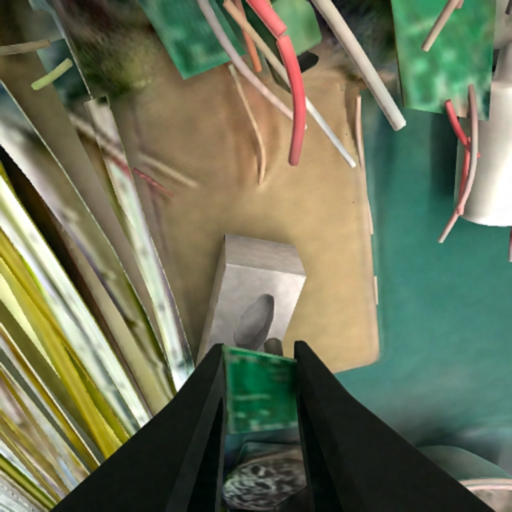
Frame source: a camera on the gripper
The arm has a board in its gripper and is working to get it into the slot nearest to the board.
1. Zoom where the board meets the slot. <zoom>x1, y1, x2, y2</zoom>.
<zoom>160, 220, 360, 420</zoom>
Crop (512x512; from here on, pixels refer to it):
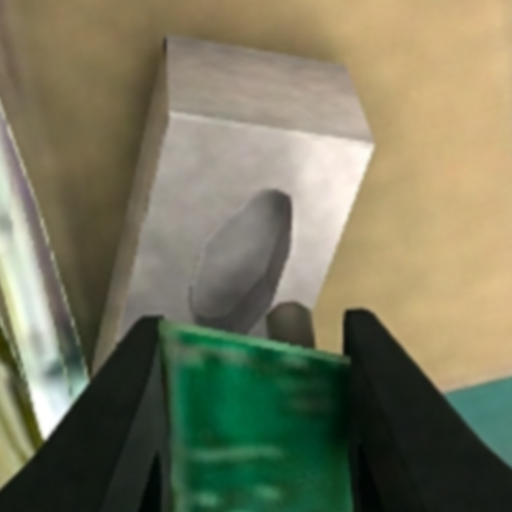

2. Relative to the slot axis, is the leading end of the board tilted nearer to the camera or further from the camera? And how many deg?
further, 1 degree

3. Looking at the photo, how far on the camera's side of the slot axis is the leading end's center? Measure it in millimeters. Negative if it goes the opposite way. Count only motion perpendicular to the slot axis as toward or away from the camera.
-5.2

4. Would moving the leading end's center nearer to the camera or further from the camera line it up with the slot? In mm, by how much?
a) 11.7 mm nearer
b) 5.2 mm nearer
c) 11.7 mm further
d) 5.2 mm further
b
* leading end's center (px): (255, 379)
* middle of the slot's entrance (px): (237, 276)
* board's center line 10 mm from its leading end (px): (262, 444)
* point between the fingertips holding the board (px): (255, 352)
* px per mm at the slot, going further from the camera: 5.4
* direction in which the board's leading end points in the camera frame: [-0.08, -0.50, 0.86]
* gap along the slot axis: 13.8 mm
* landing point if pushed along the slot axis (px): (245, 303)
